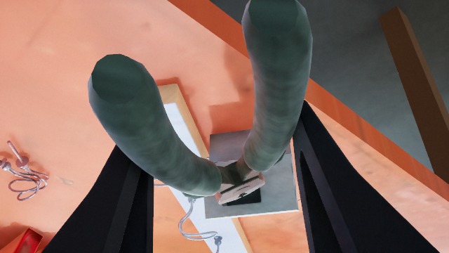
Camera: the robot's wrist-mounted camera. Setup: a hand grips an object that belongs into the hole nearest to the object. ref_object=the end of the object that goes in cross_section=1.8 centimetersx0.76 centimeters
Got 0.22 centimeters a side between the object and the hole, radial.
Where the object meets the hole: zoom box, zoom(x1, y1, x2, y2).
zoom(170, 140, 270, 240)
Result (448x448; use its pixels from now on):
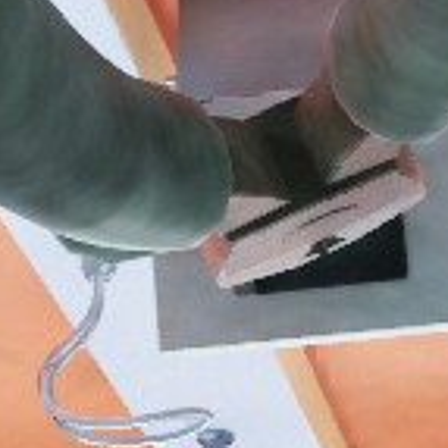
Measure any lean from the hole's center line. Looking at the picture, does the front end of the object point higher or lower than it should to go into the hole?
lower
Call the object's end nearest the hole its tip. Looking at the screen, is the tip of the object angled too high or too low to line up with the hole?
Too low
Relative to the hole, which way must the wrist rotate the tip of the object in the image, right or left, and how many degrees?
Right, 7 degrees
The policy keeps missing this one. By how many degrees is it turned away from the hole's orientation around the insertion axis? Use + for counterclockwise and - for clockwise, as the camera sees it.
19°
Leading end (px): x=317, y=237
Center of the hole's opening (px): x=315, y=240
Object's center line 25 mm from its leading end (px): x=307, y=205
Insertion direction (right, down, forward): [0.20, 0.23, 0.95]
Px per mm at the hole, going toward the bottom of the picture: 8.0
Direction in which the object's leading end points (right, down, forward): [0.08, 0.30, 0.95]
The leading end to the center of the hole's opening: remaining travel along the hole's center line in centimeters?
Unclear from nearly end-on: roughly 0.00 to 2.20 cm. A look from the side would settle it.
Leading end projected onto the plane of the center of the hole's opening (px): x=318, y=238
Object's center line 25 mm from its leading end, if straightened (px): x=281, y=221
